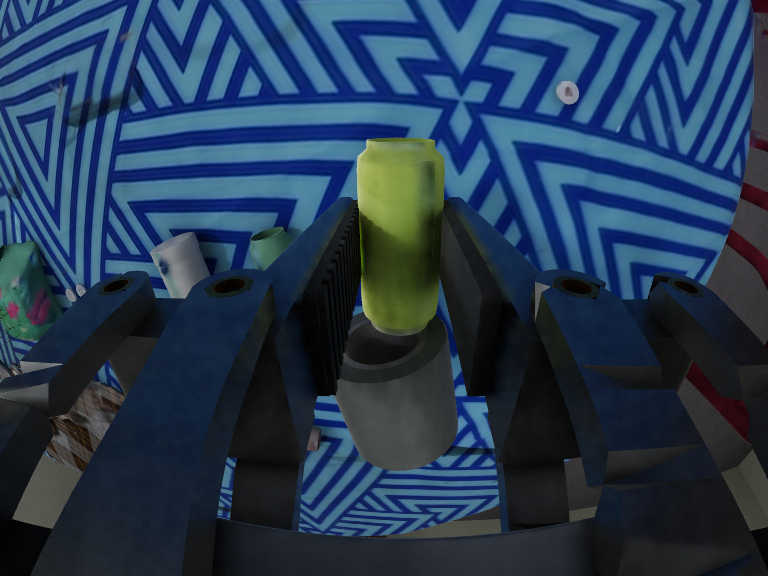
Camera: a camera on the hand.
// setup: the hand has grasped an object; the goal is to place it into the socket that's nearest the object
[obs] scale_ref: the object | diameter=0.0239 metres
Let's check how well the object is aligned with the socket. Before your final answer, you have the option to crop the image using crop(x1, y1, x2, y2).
crop(190, 50, 560, 420)
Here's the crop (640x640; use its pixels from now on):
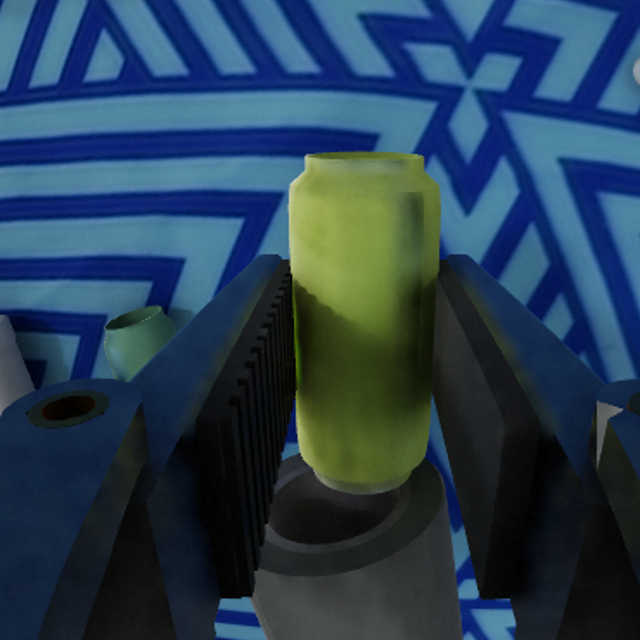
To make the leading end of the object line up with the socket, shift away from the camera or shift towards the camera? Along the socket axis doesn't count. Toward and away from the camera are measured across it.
Towards
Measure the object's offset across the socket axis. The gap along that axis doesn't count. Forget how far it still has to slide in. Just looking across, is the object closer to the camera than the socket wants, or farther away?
farther away
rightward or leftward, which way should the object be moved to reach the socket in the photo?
leftward
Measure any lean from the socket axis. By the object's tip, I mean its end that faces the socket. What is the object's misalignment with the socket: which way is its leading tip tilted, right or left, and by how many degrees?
Left, 11 degrees
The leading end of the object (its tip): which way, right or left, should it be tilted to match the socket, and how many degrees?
Right, 11°
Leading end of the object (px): (362, 466)
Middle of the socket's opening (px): (332, 500)
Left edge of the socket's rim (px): (266, 515)
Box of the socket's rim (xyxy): [267, 462, 399, 544]
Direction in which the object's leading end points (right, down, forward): [0.01, 0.89, 0.47]
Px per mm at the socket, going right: 5.5
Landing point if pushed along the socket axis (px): (365, 478)
